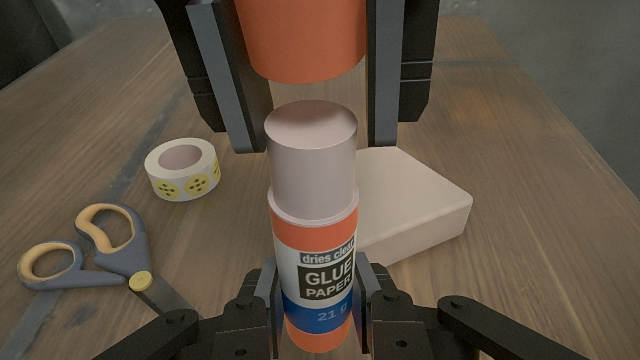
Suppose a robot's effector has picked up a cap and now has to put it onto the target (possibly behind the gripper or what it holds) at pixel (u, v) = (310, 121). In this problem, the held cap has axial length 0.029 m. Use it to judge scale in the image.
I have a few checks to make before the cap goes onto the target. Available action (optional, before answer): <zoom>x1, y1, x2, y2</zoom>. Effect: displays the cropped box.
<zoom>180, 0, 420, 240</zoom>
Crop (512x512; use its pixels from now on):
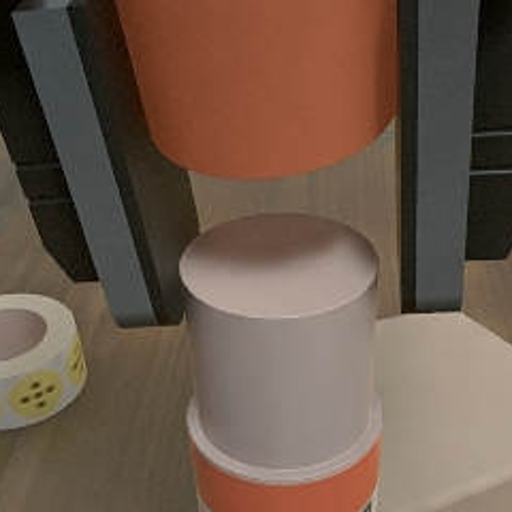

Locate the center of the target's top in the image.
(279, 259)

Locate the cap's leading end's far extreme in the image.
(269, 48)

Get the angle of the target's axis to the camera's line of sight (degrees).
58.6

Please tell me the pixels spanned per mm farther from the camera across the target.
4.4

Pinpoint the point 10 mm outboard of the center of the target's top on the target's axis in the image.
(276, 181)

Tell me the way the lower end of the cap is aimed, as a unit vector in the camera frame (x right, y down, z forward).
[0.10, 0.65, 0.75]

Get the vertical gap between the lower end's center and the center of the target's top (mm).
17.2

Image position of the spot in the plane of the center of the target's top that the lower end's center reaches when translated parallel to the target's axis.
(278, 245)

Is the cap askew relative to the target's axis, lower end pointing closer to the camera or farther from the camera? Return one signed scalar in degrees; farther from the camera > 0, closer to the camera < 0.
8.5

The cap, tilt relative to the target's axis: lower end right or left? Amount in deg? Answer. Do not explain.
5.4° right

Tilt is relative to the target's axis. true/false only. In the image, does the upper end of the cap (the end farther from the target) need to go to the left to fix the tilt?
false

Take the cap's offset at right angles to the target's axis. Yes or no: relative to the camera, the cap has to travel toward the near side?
Yes

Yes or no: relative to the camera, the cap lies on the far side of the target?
Yes
